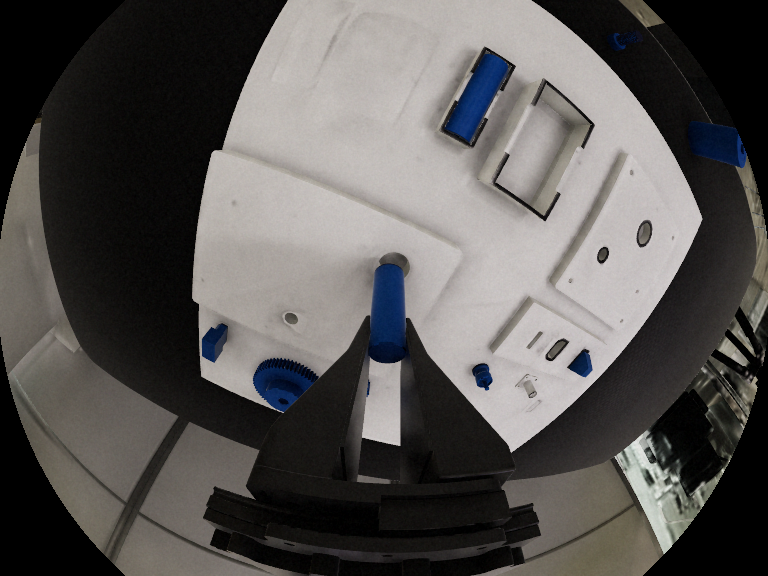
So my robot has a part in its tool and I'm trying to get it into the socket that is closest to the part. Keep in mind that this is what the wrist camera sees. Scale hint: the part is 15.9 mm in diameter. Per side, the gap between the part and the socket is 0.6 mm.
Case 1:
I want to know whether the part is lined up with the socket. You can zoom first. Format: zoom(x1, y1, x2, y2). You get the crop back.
zoom(310, 230, 460, 380)
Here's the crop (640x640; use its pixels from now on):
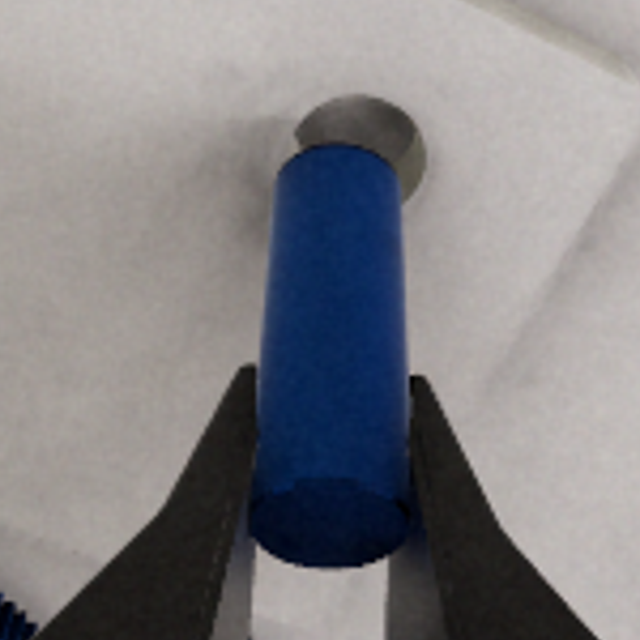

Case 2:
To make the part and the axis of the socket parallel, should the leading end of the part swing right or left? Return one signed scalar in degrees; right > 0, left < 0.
-1

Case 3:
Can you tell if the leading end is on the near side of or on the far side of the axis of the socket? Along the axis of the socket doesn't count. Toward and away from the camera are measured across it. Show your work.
Leading end at (337, 190), socket at (357, 159)
Gap along the axis ≈ 4.2 mm
Pushed straight in, it lands at (337, 176)
Its miss has a component of 16.2 px to the far side
Scale that way ≈ 7.19 px/mm
Offset = 16.2 / 7.19 = 2.3 mm
Answer: far side

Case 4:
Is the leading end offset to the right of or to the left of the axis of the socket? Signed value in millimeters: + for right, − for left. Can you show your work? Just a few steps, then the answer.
Leading end at (337, 190), socket at (357, 159)
Gap along the axis ≈ 4.2 mm
Pushed straight in, it lands at (337, 176)
Its miss has a component of 20.2 px left
Scale that way ≈ 7.91 px/mm
Offset = 20.2 / 7.91 = 2.6 mm
Answer: -2.6

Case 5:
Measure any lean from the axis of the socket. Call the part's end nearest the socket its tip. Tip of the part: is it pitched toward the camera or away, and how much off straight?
Toward, 14°

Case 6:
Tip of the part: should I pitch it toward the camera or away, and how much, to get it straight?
Away, 14°

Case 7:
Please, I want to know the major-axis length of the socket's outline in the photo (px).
136

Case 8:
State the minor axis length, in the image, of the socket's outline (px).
124

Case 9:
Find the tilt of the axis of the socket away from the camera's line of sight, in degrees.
24

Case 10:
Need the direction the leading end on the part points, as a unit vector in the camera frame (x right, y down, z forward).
[0.03, -0.68, 0.73]

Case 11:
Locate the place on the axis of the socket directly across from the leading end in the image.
(357, 173)
